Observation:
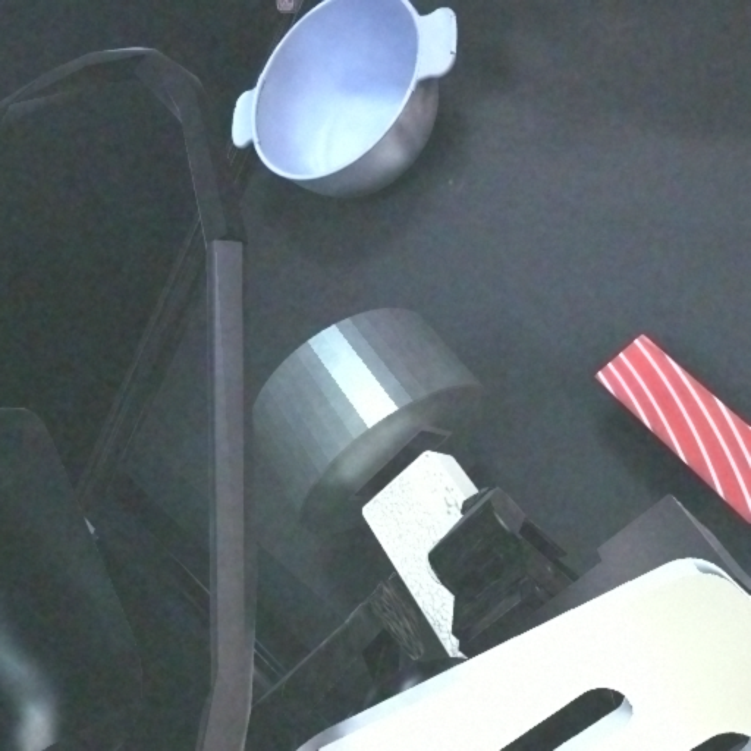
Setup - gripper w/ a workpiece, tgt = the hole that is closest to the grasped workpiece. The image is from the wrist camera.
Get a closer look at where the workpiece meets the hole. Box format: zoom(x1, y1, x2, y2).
zoom(300, 360, 480, 540)
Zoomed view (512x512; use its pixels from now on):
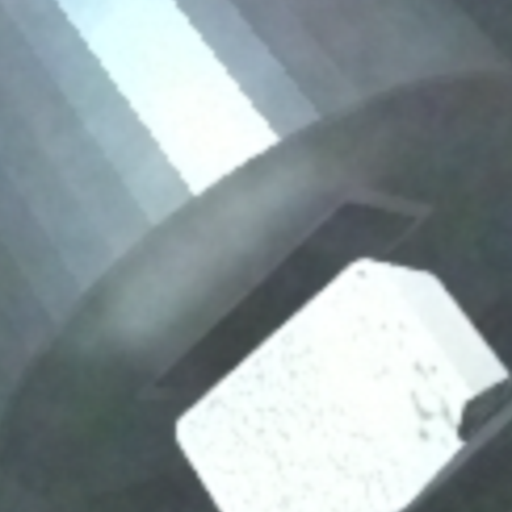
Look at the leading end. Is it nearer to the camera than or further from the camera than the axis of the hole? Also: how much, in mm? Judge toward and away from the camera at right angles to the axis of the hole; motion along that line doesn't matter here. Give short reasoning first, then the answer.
Leading end at (300, 344), hole at (288, 300)
Gap along the axis ≈ 8.2 mm
Pushed straight in, it lands at (267, 297)
Its miss has a component of 14.6 px nearer to the camera
Scale that way ≈ 2.47 px/mm
Offset = 14.6 / 2.47 = 5.9 mm
=> Nearer, 5.9 mm
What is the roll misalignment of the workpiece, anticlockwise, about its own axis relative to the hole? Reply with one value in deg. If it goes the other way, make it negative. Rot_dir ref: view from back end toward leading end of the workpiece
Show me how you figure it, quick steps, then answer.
Across its leading end, its midline runs from (208, 425) to (395, 258)
Matched to the hole, that would run from (209, 425) to (394, 258)
So it's rolled about 1° clockwise
=> -1
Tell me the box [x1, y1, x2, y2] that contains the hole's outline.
[149, 200, 420, 388]
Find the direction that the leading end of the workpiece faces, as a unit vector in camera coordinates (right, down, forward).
[-0.52, -0.70, 0.49]
